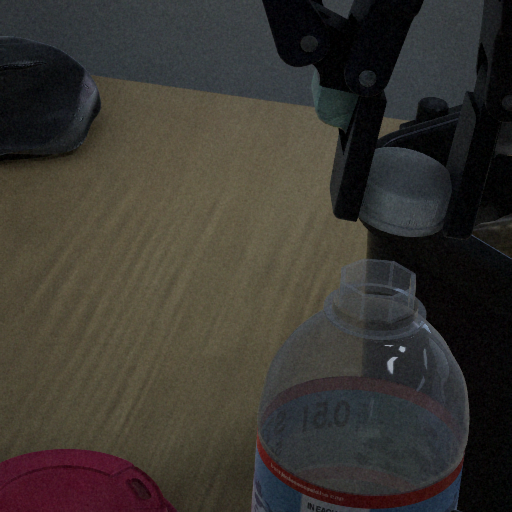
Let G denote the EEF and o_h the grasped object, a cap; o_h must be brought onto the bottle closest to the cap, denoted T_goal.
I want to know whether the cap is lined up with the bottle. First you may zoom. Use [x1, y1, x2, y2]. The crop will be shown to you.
[290, 120, 510, 340]
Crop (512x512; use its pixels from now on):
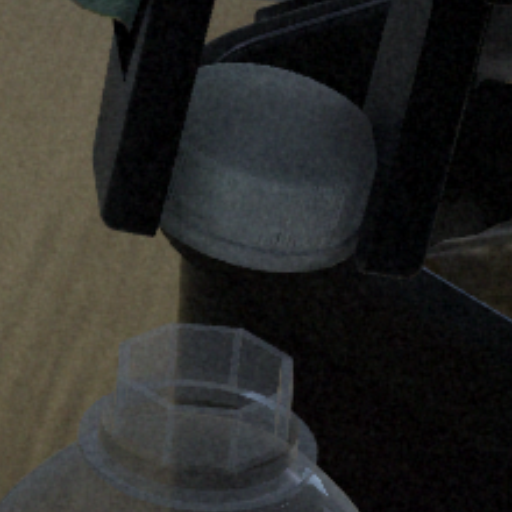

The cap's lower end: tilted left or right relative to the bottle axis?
left

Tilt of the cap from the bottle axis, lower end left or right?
left

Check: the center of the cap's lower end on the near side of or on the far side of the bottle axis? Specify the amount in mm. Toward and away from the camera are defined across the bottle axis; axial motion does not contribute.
4.5 mm to the near side

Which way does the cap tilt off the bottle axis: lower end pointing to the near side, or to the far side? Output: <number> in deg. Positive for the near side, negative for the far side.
-4
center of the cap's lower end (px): (249, 204)
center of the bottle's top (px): (205, 368)
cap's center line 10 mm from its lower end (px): (269, 137)
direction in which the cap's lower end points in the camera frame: [-0.20, 0.81, 0.55]
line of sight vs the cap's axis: 59°
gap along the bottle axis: 26.2 mm
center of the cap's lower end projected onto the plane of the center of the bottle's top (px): (228, 388)
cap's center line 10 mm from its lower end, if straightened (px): (257, 132)
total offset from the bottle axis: 5.5 mm
